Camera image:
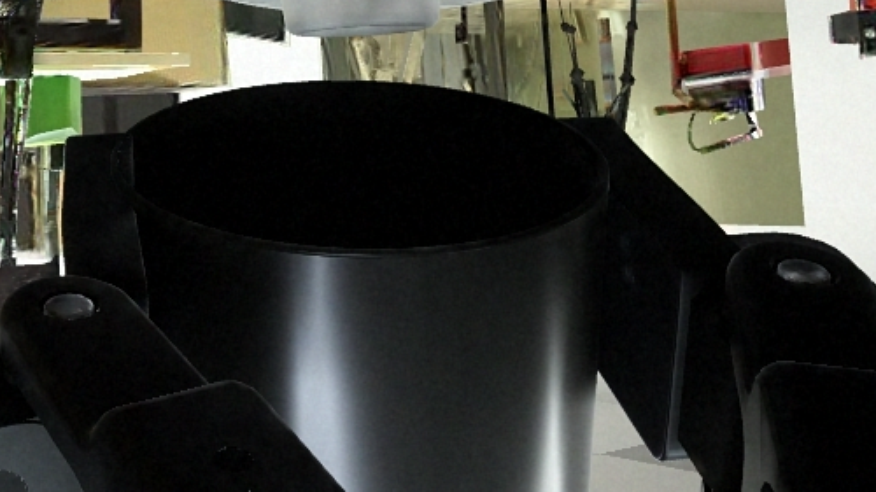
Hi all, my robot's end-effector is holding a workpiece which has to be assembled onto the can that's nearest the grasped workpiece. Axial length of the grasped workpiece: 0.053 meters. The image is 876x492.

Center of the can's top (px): [363, 31]
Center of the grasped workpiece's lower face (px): [352, 151]
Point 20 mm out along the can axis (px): [375, 216]
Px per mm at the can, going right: 9.3
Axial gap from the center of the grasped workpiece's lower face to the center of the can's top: 13.0 mm
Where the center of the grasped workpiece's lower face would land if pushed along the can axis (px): [345, 32]
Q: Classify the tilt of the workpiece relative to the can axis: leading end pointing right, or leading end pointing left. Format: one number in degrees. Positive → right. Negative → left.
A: +4
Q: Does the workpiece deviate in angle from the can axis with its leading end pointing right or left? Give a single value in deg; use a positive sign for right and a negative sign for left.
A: +4
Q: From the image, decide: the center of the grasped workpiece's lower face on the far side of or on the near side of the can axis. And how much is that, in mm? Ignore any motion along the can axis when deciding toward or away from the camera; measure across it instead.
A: Can't tell exactly from this view: somewhere between 8.0 mm to the near side and 3.0 mm to the far side. I'd look again from closer, or from another side.
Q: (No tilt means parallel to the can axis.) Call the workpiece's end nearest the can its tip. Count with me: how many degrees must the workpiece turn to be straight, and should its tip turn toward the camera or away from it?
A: 20 degrees, away from the camera.
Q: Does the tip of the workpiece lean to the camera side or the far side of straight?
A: It leans to the camera side, by 20°.
